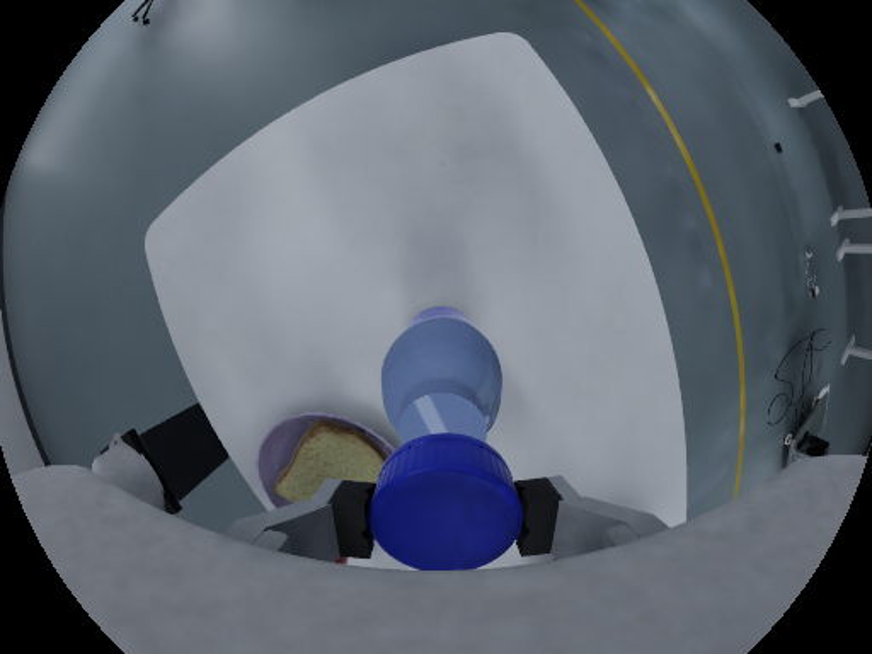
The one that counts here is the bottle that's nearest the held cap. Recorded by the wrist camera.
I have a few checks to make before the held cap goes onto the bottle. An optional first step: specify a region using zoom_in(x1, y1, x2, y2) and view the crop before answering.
zoom_in(310, 320, 580, 590)
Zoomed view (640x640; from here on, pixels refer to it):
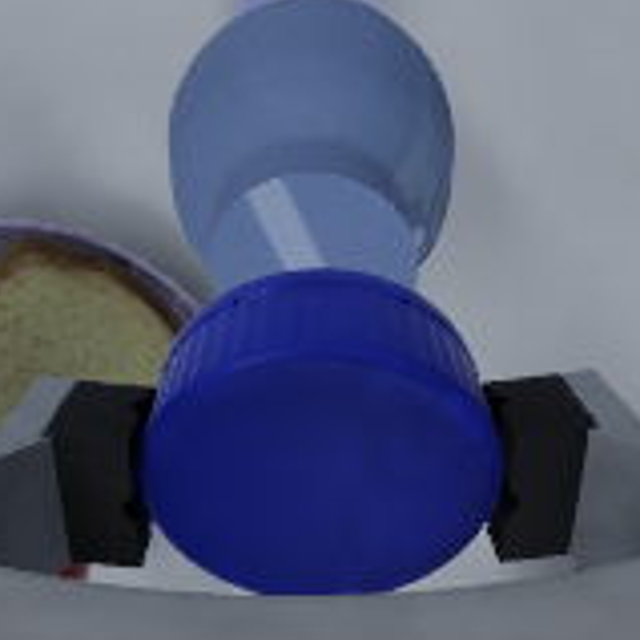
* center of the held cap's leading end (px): (319, 406)
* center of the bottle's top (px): (315, 268)
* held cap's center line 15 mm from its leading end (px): (319, 481)
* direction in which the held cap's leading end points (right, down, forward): [0.02, -0.09, 1.00]
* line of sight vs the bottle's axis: 27 degrees
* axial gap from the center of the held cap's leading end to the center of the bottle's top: 32 mm
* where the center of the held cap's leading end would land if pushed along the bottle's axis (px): (315, 289)
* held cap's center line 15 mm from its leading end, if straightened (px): (321, 484)

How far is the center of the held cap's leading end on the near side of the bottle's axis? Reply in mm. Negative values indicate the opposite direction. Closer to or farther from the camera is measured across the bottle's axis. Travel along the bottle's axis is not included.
-4

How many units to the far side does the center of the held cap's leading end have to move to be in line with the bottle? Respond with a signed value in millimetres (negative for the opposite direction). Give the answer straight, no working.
-4
